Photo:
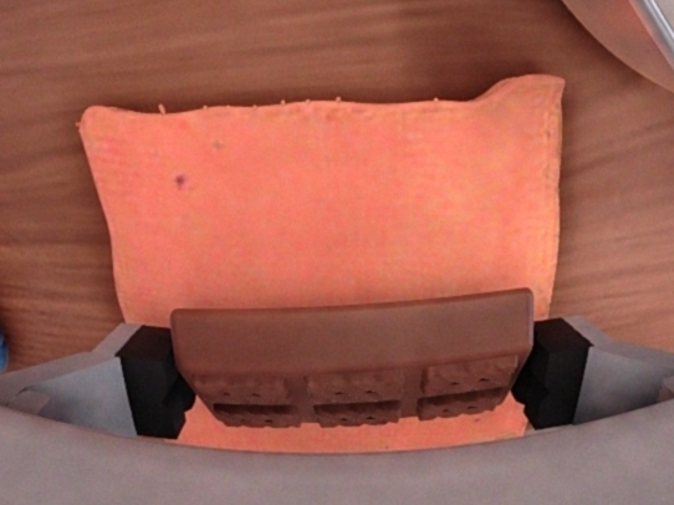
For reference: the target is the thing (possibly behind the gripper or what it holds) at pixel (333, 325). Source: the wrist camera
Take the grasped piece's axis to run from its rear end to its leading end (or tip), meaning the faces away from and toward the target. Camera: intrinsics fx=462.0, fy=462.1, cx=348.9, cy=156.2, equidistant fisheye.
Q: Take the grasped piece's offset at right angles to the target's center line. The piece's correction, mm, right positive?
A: -5 mm
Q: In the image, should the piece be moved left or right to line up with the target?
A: Left
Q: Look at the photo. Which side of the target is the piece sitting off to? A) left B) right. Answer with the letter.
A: B
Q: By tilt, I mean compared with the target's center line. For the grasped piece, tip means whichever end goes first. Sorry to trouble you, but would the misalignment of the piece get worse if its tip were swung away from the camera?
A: No
